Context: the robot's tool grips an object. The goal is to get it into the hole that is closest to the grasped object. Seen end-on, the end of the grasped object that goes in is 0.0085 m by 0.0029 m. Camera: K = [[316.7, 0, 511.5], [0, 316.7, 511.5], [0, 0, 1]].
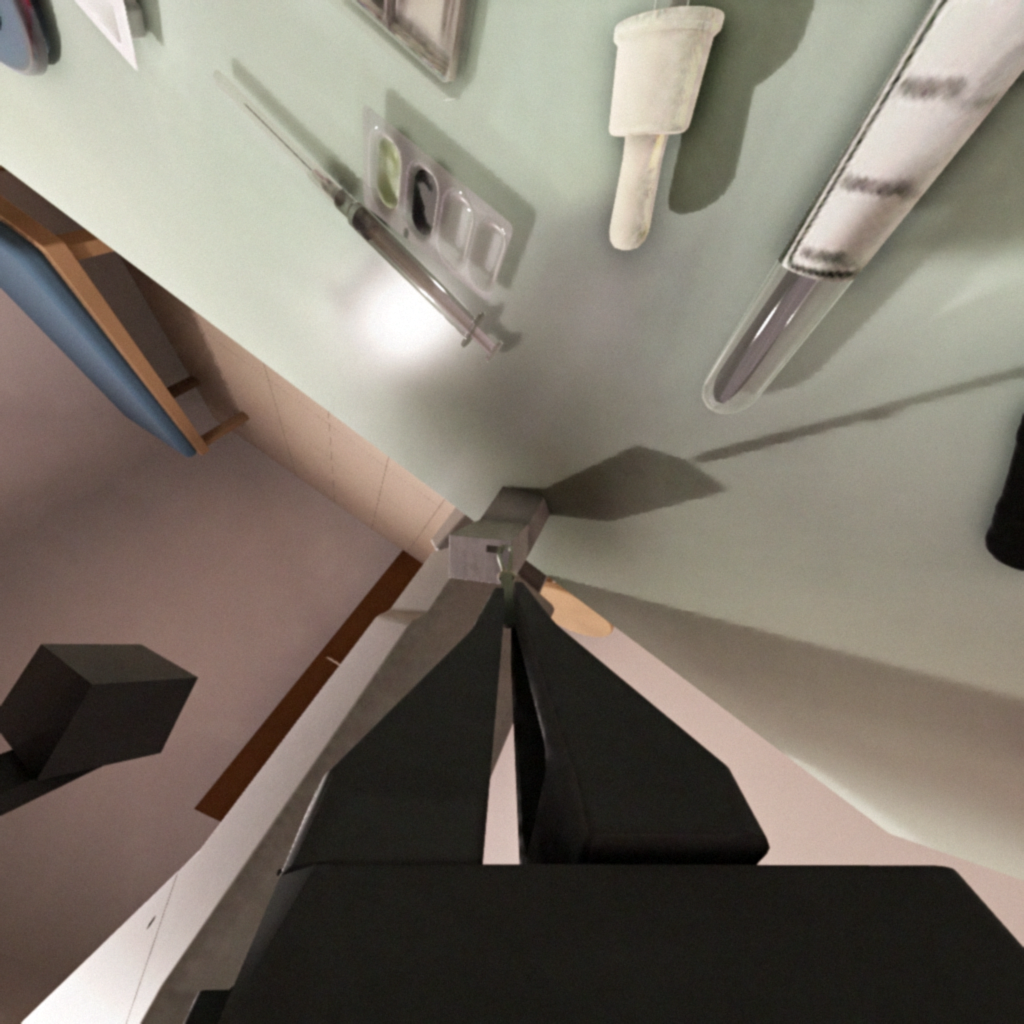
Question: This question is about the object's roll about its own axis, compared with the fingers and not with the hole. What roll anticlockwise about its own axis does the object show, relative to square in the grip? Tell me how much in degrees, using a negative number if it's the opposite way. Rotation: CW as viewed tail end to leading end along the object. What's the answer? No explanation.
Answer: 8
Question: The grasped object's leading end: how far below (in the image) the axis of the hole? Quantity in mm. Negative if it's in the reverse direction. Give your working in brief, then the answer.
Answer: Leading end at (504, 547), hole at (494, 549)
Gap along the axis ≈ 1.9 mm
Pushed straight in, it lands at (505, 546)
Its miss has a component of 3.9 px toward the top of the picture
Scale that way ≈ 1.77 px/mm
Offset = 3.9 / 1.77 = 2.2 mm
So: -2.2
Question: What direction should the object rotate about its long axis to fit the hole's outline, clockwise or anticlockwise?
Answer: Clockwise
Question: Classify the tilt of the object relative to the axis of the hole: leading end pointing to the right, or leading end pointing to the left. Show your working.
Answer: Leading end at (504, 547)
50 mm back along its center line: (507, 583)
If it were straight, that would be at (474, 577)
The difference has a component of 31.7 px to the right
At about 2.47 px/mm, that's 31.7 / 2.47 = 12.8 mm
Its tail end leans asin(12.8 / 50) = 15° that way, so its leading end points to the left
So: Left
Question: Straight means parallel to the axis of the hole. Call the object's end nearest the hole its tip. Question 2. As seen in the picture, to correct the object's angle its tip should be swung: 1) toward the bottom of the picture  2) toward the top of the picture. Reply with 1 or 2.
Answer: 1
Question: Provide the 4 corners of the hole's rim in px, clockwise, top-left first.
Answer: (486, 545), (503, 546), (503, 553), (486, 552)
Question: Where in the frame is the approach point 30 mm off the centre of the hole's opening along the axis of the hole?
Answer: (477, 565)
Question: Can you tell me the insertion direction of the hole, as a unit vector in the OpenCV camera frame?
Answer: [0.22, -0.13, 0.97]
